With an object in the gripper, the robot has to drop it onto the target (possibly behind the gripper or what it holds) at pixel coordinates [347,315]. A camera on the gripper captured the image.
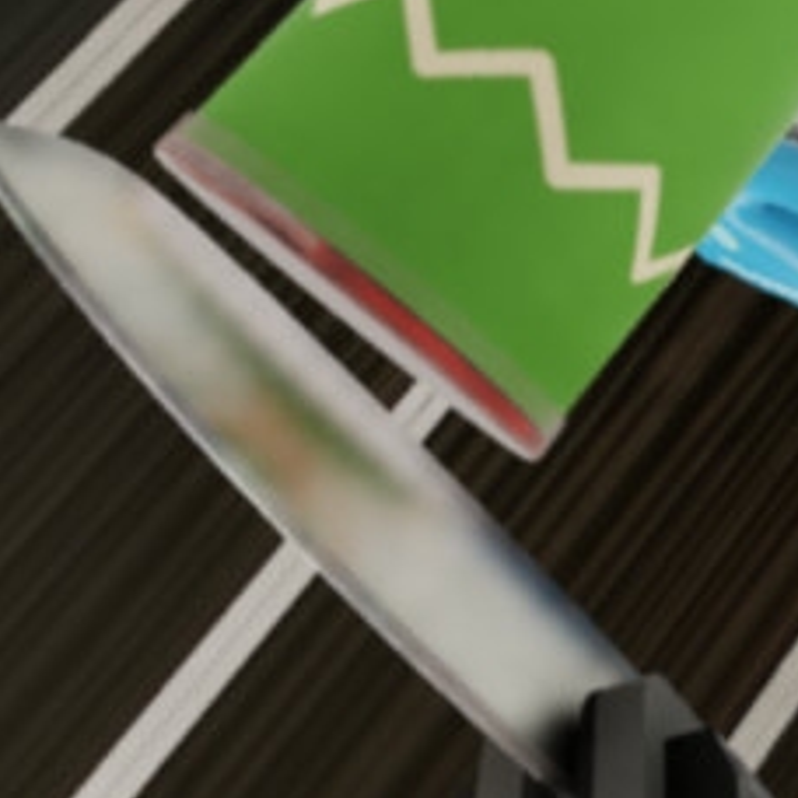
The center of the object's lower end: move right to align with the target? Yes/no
no
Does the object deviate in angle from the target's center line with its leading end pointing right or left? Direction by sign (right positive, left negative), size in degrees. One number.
6
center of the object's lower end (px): x=407, y=439
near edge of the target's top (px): x=340, y=296
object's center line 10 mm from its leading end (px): x=356, y=490
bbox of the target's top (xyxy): [149, 151, 535, 465]
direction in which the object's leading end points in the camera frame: [0.69, -0.69, 0.21]
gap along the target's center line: 8.4 mm
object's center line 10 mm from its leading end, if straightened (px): x=361, y=495
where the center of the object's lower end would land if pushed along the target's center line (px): x=444, y=394
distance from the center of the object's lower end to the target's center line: 18.5 mm
